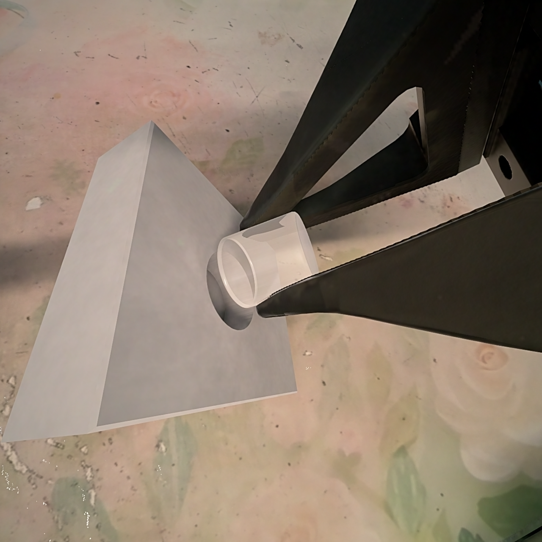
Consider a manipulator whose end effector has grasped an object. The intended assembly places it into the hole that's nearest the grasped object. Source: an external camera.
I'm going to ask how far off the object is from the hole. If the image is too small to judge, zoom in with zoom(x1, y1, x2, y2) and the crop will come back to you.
zoom(150, 170, 350, 370)
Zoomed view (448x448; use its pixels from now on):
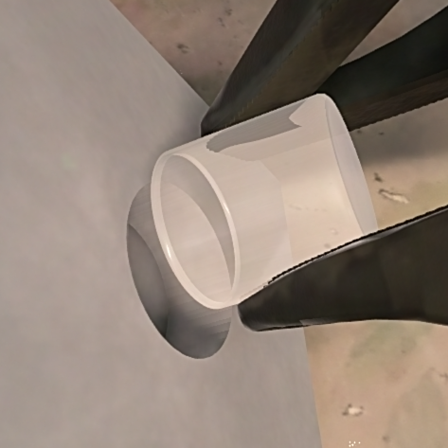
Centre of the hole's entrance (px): [186, 267]
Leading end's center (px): [198, 228]
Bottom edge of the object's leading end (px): [224, 306]
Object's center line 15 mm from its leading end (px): [287, 199]
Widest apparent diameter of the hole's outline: 184 px
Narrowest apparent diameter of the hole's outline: 93 px
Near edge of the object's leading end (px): [158, 239]
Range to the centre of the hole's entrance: 8.2 cm
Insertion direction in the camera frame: [-0.89, 0.30, 0.33]
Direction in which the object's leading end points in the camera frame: [-0.91, 0.29, 0.30]
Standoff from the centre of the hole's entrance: 3.7 mm
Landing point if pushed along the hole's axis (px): [178, 235]

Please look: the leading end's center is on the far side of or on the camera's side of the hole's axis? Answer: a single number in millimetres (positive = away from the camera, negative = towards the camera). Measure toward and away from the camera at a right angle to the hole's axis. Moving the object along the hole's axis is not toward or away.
0.9

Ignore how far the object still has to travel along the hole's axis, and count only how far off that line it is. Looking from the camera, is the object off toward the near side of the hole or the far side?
Far side

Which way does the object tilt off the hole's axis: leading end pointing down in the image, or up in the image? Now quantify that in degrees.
1° up
